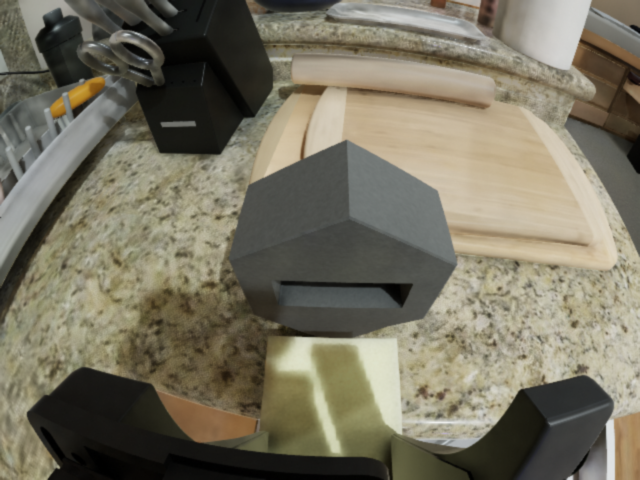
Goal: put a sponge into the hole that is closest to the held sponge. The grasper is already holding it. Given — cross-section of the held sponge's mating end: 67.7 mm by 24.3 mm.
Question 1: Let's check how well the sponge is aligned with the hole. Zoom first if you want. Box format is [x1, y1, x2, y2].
[230, 220, 470, 460]
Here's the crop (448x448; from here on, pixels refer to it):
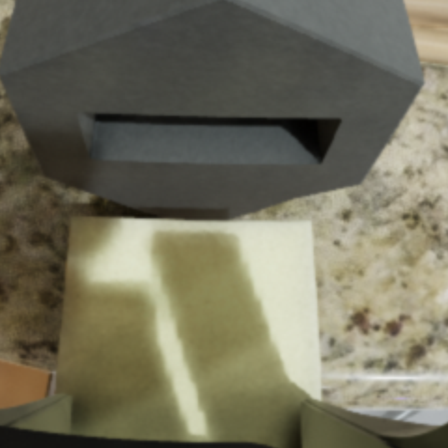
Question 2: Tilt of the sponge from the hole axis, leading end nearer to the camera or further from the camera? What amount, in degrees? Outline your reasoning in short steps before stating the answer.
If it were straight, the sponge would be seen about 71° from end-on
It's seen about 72° from end-on
Its back end leans 72 - 71 = 1° further from the camera, so its leading end points nearer to the camera
Final answer: 1° nearer
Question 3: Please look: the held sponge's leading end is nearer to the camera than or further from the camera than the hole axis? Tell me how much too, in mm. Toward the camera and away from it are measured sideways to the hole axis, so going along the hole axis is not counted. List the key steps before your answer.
Leading end at (190, 232), hole at (208, 141)
Gap along the axis ≈ 22.2 mm
Pushed straight in, it lands at (192, 165)
Its miss has a component of 23.3 px further from the camera
Scale that way ≈ 1.49 px/mm
Offset = 23.3 / 1.49 = 15.6 mm
Final answer: 15.6 mm further
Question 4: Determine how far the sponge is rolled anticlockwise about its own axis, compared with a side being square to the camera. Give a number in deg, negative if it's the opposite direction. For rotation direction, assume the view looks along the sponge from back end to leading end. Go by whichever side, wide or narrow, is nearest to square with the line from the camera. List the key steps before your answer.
Across its leading end, its midline runs from (77, 227) to (304, 232)
Square to the camera, that would run from (77, 228) to (304, 231)
So it's rolled about 1° clockwise
Final answer: -1
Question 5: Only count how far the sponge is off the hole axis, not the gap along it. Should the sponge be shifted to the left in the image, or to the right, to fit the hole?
It should be shifted to the right.
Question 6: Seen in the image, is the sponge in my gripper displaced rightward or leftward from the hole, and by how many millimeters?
Leftward, 4.7 mm
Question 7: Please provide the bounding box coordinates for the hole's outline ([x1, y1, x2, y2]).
[76, 112, 343, 164]
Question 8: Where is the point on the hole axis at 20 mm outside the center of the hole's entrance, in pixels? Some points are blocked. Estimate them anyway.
(208, 206)
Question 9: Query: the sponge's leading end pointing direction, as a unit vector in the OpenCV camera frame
[0.04, -0.79, 0.61]
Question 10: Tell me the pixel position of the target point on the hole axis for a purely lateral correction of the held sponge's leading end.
(207, 213)
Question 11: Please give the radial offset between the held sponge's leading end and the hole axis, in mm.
16.3
